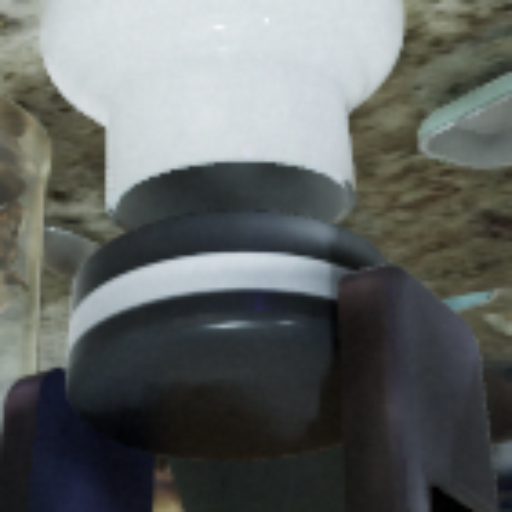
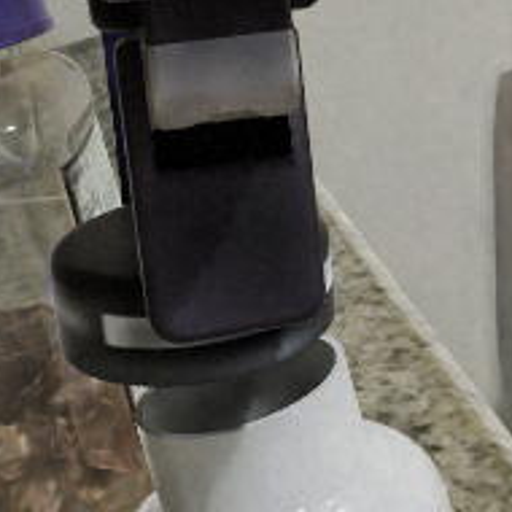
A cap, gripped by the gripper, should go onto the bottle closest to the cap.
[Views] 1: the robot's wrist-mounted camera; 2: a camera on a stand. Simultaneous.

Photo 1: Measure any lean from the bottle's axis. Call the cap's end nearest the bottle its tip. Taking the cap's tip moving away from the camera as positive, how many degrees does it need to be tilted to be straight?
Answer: -10.3°

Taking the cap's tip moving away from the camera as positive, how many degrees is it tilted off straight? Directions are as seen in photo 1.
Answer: 10.3°

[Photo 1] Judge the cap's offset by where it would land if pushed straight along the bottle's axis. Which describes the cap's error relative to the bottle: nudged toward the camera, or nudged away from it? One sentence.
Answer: It's nudged away from the camera.
